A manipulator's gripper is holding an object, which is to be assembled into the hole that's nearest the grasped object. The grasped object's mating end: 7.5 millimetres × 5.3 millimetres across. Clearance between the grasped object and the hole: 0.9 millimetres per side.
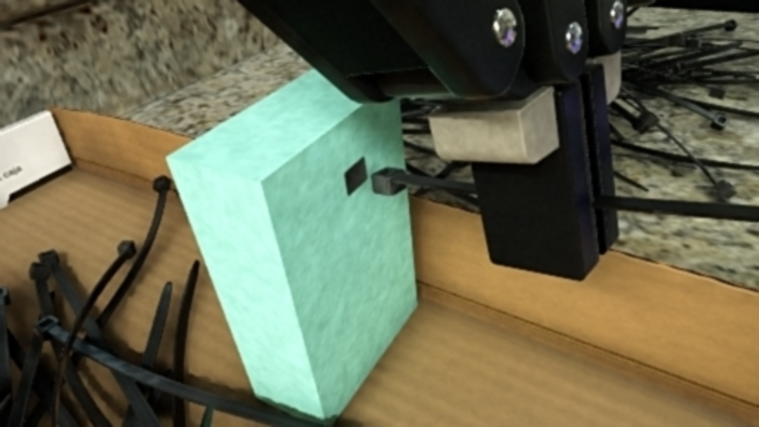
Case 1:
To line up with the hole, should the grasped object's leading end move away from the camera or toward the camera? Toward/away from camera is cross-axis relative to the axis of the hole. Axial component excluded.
away
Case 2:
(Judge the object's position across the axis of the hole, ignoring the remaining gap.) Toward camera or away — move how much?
2 mm away from the camera.
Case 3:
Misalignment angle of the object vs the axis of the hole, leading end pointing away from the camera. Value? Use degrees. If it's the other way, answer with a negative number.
14
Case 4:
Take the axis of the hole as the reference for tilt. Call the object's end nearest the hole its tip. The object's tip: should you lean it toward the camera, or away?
toward
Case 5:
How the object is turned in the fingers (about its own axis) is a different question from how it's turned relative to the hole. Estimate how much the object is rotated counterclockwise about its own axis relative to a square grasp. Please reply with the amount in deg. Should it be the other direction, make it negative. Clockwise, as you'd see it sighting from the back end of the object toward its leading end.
-5
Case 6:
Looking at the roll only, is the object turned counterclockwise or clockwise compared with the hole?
clockwise
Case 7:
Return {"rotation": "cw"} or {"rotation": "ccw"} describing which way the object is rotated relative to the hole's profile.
{"rotation": "cw"}
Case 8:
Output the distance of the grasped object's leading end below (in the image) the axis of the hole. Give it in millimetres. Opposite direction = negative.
-1
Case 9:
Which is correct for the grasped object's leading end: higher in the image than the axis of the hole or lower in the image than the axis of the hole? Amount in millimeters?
higher, 1 mm
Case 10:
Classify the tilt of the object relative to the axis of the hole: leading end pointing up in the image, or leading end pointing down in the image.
down
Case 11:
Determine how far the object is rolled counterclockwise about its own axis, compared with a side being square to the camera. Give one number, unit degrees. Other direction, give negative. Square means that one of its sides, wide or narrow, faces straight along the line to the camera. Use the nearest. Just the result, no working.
24
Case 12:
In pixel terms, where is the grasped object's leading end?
(378, 179)
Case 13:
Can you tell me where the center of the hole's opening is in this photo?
(356, 176)
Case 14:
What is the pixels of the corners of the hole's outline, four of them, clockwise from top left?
(344, 173), (363, 156), (366, 178), (348, 196)
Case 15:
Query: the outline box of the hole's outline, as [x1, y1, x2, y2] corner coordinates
[344, 156, 366, 196]
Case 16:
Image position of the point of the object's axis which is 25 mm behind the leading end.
(457, 190)
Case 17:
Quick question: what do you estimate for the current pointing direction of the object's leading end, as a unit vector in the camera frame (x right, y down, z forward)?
[-0.73, -0.14, 0.67]
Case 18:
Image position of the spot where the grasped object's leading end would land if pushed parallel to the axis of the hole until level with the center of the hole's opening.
(352, 173)
